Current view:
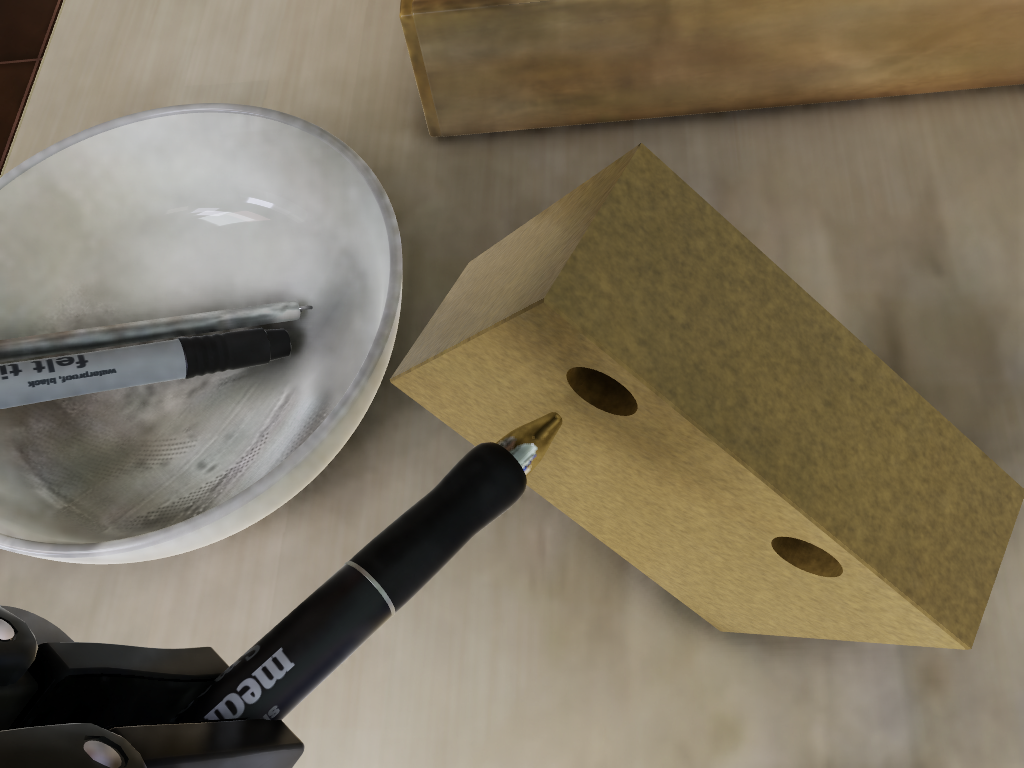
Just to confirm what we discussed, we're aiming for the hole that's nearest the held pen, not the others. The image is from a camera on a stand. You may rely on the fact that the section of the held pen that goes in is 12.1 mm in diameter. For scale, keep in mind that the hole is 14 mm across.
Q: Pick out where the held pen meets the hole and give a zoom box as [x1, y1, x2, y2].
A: [350, 270, 770, 690]
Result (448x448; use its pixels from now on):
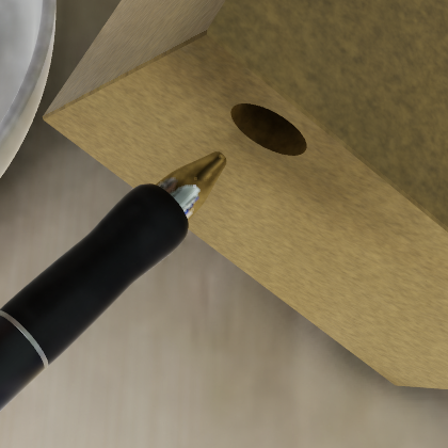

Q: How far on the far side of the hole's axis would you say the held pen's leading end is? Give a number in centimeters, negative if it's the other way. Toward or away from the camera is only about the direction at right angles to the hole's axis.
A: 0.78

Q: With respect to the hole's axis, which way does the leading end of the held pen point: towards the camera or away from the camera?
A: Away

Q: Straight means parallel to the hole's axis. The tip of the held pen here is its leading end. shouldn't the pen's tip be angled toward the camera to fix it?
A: yes

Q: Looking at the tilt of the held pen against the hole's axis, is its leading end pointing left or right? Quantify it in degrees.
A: Right, 15.1 deg
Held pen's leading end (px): [221, 157]
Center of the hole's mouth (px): [268, 130]
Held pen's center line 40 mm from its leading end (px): [51, 312]
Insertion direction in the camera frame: [0.48, -0.78, 0.39]
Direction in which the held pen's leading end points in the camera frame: [0.67, -0.58, 0.45]
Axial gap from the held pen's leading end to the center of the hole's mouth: 0.53 cm
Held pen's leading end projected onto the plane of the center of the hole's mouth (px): [235, 133]
